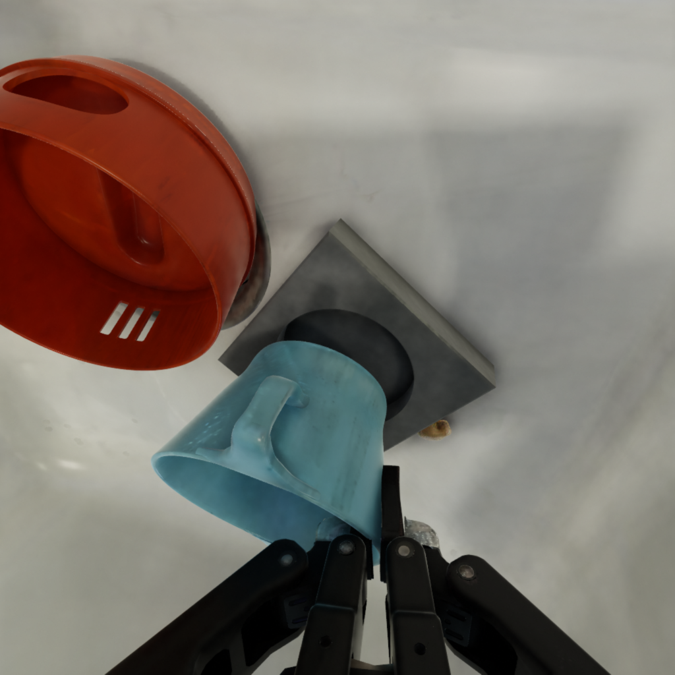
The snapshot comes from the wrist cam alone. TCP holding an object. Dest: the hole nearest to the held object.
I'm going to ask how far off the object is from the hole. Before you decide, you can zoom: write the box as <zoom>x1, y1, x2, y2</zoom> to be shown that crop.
<zoom>200, 270, 510, 580</zoom>
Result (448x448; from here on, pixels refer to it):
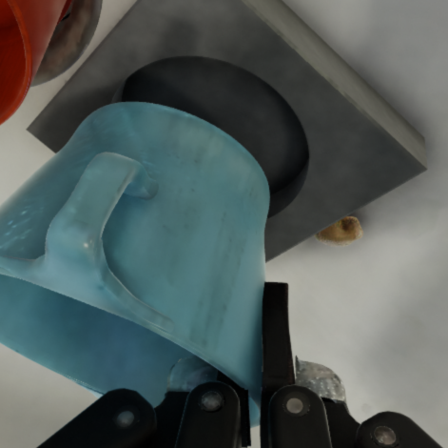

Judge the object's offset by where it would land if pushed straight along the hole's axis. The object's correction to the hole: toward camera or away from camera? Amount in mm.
Toward camera, 4 mm.

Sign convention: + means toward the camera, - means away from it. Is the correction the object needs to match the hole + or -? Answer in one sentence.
The correction is +.

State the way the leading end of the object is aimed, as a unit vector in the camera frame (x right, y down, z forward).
[0.32, -0.73, 0.60]

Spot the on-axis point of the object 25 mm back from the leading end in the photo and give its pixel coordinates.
(147, 227)

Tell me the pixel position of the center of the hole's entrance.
(204, 148)

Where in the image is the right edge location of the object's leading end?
(264, 202)

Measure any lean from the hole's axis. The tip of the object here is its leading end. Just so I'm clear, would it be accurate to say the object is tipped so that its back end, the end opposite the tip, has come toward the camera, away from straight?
No

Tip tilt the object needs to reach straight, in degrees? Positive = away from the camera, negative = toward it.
+18°

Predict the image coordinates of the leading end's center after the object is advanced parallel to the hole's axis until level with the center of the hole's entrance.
(182, 148)

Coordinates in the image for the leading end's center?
(175, 164)

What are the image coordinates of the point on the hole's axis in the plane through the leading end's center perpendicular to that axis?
(197, 164)

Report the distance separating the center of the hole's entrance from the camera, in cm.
20.2 cm

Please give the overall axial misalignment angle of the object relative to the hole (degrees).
18
